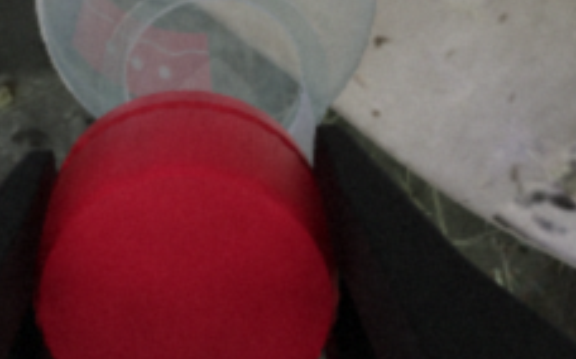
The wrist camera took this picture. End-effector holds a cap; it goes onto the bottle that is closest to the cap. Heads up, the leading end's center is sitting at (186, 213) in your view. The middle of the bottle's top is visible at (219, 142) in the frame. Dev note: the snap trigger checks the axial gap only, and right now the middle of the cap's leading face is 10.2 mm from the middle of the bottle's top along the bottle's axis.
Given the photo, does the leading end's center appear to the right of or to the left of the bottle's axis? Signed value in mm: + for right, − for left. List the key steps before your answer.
Leading end at (186, 213), bottle at (219, 142)
Gap along the axis ≈ 10.2 mm
Pushed straight on, it lands at (185, 168)
Its miss has a component of 35.2 px left
Scale that way ≈ 7.81 px/mm
Offset = 35.2 / 7.81 = 4.5 mm
Answer: -4.5
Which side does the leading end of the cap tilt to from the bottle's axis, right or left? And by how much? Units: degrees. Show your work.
Leading end at (186, 213)
10 mm back along its center line: (185, 262)
If it were straight, that would be at (187, 265)
The difference has a component of 1.2 px left
At about 9.23 px/mm, that's 1.2 / 9.23 = 0.1 mm
Its back end leans asin(0.1 / 10) = 1° that way, so its leading end points right
Answer: Right, 1 degree
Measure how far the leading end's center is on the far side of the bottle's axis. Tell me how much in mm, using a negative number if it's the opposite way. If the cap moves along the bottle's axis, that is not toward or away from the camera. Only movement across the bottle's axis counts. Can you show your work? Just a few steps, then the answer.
Leading end at (186, 213), bottle at (219, 142)
Gap along the axis ≈ 10.2 mm
Pushed straight on, it lands at (185, 168)
Its miss has a component of 24.4 px to the far side
Scale that way ≈ 6.93 px/mm
Offset = 24.4 / 6.93 = 3.5 mm
Answer: 3.5
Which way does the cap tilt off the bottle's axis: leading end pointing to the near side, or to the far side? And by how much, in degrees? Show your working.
If it were straight, the cap would be seen about 33° from end-on
It's seen about 31° from end-on
Its back end leans 33 - 31 = 2° to the near side, so its leading end points to the far side
Answer: Far side, 2 degrees
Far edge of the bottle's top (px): (223, 227)
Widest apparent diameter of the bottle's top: 196 px
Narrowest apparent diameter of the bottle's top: 174 px
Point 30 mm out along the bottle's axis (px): (232, 294)
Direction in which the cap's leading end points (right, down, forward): [0.01, -0.28, 0.96]
